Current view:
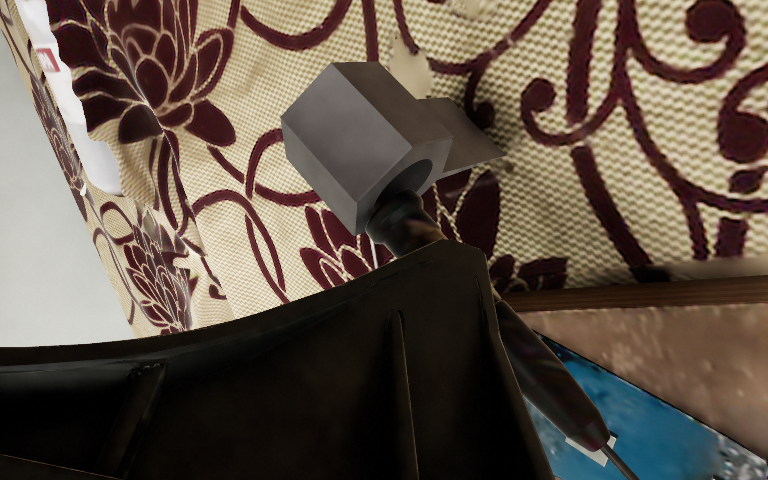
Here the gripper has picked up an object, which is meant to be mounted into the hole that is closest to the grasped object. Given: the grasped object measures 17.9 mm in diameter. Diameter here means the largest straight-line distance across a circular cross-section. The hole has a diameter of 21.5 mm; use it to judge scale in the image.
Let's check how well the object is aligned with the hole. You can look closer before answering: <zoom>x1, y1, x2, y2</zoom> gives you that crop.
<zoom>210, 110, 560, 460</zoom>
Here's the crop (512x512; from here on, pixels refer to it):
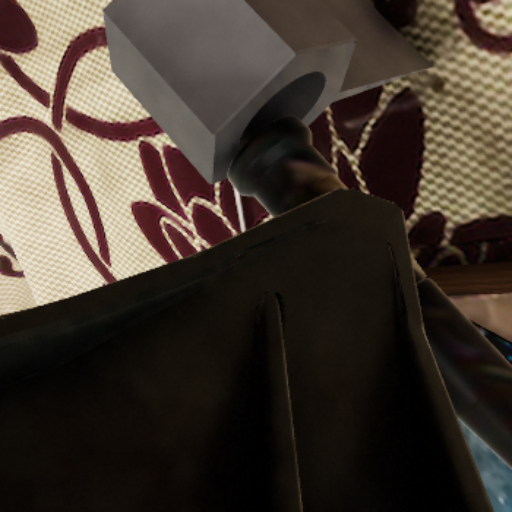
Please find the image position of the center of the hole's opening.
[282, 114]
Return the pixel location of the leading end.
[262, 147]
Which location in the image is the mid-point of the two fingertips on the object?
[307, 217]
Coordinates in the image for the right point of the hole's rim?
[324, 75]
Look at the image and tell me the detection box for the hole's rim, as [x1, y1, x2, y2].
[238, 71, 325, 154]
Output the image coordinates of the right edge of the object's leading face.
[296, 115]
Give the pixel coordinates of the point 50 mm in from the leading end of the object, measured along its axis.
[449, 353]
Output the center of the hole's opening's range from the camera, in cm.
14.7 cm
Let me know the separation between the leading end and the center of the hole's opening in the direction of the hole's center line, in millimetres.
2 mm
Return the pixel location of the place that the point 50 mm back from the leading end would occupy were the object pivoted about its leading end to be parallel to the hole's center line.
[448, 353]
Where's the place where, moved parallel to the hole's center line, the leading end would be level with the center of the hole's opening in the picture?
[254, 139]
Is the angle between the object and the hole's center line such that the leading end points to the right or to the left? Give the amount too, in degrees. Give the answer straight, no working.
0°
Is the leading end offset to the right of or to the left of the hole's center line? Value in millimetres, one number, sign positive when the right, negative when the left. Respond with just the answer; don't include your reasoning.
-7
